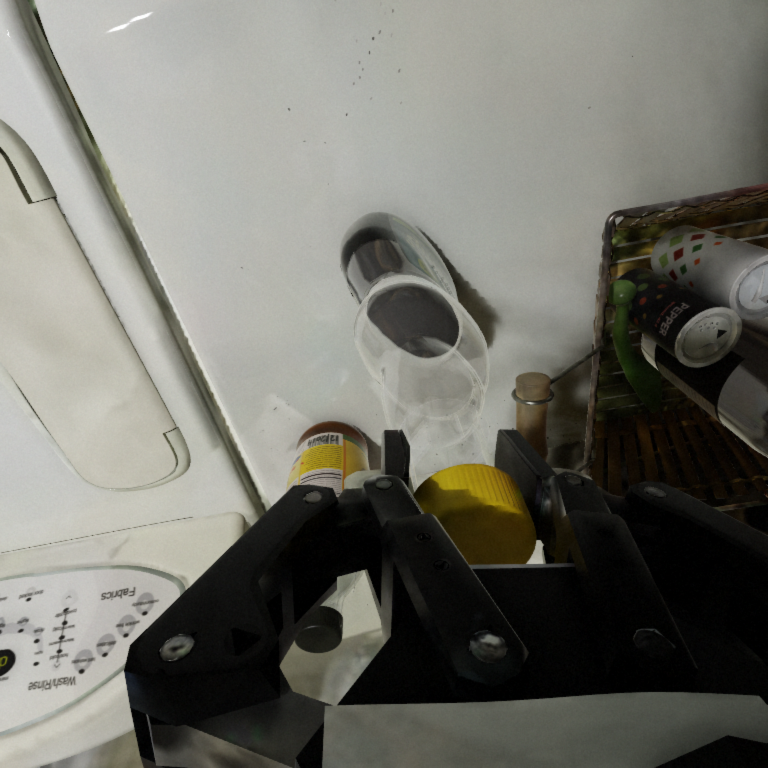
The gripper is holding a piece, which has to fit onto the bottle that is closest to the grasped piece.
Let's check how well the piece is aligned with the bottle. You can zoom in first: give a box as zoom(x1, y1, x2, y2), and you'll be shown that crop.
zoom(360, 390, 570, 600)
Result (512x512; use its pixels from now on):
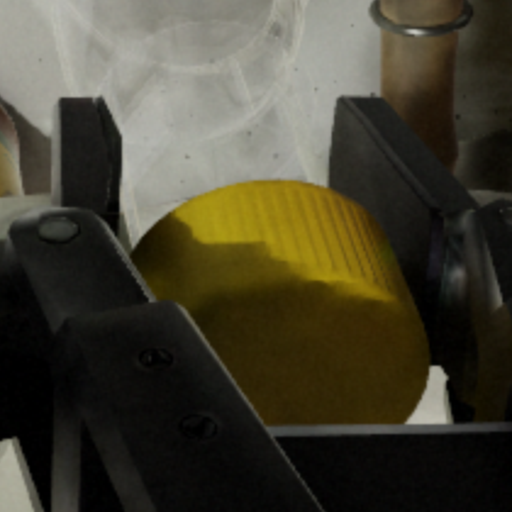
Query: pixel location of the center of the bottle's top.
(225, 202)
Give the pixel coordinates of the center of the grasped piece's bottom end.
(255, 285)
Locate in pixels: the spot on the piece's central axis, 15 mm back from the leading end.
(282, 380)
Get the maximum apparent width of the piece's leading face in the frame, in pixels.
276 px
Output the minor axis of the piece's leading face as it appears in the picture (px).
198 px
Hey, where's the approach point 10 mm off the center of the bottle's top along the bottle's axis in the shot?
(240, 255)
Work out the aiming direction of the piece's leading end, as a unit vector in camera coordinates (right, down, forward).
[-0.05, -0.49, 0.87]
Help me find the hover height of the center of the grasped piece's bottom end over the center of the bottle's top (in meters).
0.0112 m
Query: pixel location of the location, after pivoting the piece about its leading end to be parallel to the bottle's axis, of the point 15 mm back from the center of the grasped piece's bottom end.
(282, 381)
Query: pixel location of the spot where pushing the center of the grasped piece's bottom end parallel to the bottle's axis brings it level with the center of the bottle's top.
(238, 224)
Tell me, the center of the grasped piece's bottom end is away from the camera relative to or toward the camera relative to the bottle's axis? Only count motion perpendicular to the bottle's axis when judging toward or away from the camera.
away
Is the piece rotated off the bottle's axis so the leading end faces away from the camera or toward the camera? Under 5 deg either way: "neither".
neither
